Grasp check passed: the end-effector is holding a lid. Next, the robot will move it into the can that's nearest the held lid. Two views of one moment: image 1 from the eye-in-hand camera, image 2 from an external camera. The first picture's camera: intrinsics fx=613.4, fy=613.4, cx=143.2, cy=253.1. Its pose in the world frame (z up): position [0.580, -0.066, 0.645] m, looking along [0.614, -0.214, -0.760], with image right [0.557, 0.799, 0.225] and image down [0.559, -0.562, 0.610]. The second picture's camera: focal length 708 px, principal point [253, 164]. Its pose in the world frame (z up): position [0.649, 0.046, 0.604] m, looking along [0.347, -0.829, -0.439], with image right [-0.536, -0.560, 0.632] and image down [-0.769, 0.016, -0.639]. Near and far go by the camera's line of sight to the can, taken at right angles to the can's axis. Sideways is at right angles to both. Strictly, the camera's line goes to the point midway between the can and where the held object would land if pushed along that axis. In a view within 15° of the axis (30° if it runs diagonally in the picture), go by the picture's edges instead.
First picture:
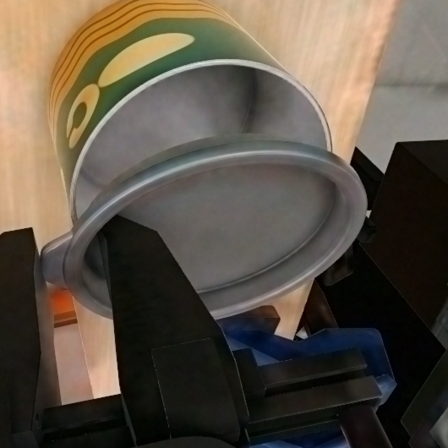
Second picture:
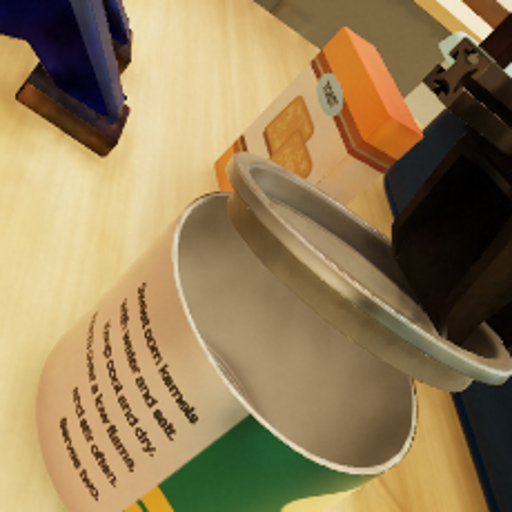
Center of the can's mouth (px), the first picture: [204, 192]
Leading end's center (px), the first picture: [206, 223]
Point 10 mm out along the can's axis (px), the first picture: [218, 215]
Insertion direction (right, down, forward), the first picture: [-0.23, -0.61, 0.76]
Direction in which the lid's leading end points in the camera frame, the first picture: [-0.19, -0.83, 0.52]
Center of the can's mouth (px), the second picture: [303, 315]
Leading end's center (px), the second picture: [344, 286]
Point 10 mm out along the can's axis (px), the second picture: [336, 288]
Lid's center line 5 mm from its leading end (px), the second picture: [359, 266]
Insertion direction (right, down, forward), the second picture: [-0.63, 0.64, 0.44]
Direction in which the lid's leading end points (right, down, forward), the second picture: [-0.58, 0.80, 0.16]
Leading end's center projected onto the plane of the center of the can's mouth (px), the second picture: [311, 313]
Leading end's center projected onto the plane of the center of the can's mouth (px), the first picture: [193, 199]
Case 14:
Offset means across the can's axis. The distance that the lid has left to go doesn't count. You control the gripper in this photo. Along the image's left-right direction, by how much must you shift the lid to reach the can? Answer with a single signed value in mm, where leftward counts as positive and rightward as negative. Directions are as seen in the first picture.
-3.1 mm
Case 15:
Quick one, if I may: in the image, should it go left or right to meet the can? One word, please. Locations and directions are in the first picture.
right
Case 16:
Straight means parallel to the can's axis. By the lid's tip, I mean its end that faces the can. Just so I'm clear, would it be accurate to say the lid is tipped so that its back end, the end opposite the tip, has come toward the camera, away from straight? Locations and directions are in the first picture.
No
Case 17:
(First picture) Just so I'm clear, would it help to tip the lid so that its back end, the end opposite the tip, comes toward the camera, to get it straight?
Yes
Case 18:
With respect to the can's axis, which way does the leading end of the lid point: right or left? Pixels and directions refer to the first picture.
Right
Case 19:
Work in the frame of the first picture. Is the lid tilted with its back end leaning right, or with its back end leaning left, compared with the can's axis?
Left
